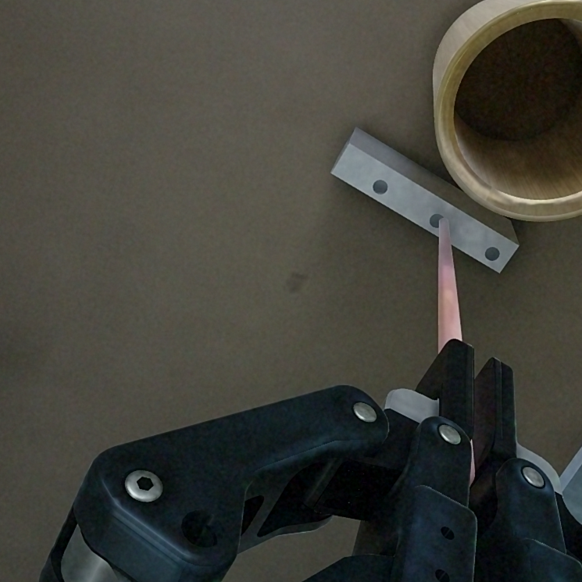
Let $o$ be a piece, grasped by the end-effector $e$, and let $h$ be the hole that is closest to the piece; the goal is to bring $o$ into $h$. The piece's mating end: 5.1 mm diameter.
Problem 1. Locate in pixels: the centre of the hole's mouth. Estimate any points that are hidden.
(436, 220)
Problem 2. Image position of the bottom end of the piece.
(443, 221)
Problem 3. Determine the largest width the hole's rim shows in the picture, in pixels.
15 px
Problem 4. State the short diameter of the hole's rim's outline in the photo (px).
14 px
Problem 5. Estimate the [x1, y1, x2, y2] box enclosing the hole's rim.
[429, 213, 444, 228]
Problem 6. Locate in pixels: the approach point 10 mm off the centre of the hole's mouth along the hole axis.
(437, 227)
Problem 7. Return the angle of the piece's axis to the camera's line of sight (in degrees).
14°
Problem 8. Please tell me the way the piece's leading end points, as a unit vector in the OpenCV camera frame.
[0.05, -0.26, 0.96]
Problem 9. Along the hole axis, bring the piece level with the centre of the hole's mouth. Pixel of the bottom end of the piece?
(443, 220)
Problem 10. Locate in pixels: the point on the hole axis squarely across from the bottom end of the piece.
(436, 221)
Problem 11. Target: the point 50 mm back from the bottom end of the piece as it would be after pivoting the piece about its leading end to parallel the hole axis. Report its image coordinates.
(446, 256)
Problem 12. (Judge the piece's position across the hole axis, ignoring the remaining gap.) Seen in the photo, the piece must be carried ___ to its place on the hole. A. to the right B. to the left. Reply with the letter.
B
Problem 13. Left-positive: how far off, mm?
-3 mm
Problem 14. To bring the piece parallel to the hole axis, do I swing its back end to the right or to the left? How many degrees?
0°
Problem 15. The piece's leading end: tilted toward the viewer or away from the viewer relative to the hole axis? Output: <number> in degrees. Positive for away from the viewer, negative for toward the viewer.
4
